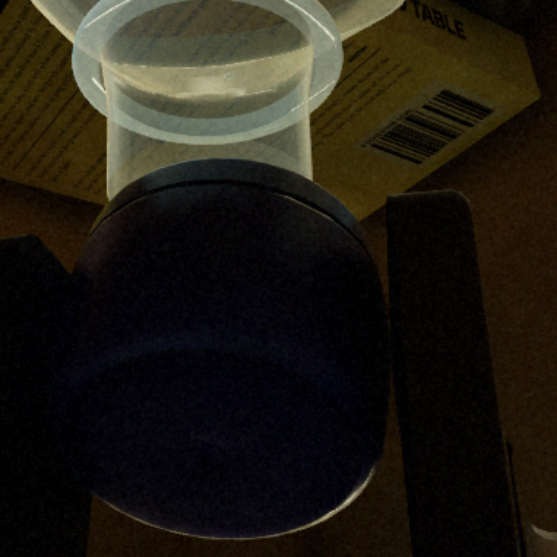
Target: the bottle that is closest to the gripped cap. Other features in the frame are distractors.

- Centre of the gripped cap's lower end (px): (230, 268)
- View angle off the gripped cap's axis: 44 degrees
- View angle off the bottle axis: 59 degrees
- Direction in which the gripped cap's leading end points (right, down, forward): [0.10, -0.55, 0.83]
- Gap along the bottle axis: 0.93 cm
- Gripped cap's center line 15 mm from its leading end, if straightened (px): (234, 413)
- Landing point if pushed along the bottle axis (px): (227, 192)
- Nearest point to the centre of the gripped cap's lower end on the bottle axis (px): (211, 271)

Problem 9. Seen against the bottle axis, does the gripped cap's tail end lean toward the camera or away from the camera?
Toward

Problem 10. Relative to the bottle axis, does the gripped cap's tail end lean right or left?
Left

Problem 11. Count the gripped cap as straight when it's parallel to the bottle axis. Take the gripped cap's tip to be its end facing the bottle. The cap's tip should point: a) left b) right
a

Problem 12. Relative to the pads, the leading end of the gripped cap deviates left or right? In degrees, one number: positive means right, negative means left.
0

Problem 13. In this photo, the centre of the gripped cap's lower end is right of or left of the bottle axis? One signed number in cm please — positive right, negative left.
+0.20

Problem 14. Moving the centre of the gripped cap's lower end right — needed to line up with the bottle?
No

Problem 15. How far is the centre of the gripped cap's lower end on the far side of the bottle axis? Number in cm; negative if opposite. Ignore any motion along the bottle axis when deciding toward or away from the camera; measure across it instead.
-0.06

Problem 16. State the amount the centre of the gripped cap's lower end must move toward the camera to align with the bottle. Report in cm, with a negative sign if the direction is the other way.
-0.06
